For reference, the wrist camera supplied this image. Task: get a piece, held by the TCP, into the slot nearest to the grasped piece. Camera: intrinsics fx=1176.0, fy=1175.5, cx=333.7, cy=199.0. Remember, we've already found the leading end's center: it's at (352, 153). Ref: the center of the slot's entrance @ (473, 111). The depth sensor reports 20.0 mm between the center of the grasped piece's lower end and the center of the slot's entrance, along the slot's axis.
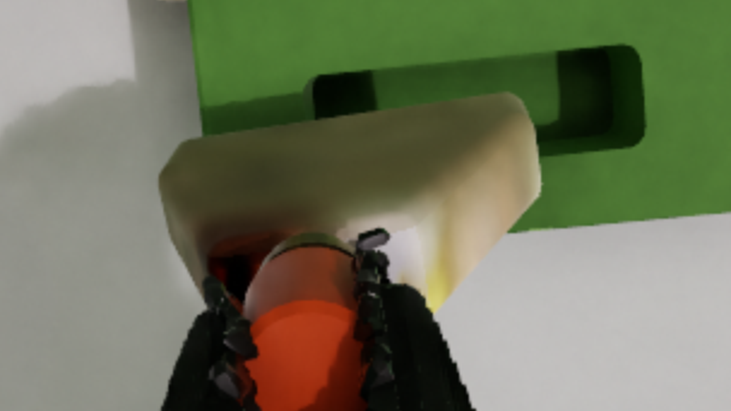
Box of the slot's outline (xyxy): [300, 42, 647, 179]
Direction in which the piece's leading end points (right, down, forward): [0.10, -0.32, 0.94]
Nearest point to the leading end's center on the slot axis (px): (486, 121)
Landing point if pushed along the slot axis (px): (355, 140)

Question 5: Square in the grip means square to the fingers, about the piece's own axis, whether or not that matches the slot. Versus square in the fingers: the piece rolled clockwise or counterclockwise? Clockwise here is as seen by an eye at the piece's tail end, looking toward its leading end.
Counterclockwise

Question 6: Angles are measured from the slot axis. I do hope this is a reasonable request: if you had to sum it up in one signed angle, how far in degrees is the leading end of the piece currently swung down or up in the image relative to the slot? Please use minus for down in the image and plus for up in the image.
+11.0°

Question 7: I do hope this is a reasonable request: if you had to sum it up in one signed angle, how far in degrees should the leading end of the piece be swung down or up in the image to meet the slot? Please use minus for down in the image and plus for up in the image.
-11.0°

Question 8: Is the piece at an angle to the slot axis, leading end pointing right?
Yes

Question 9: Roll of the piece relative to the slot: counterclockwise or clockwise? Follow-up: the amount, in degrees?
3.5° counterclockwise

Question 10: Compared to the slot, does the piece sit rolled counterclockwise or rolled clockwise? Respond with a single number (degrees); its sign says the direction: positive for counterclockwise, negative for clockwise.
+3.5

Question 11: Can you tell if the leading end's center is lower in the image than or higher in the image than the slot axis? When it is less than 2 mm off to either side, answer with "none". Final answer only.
Lower

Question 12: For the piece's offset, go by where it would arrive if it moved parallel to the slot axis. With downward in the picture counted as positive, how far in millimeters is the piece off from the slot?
+4.0 mm
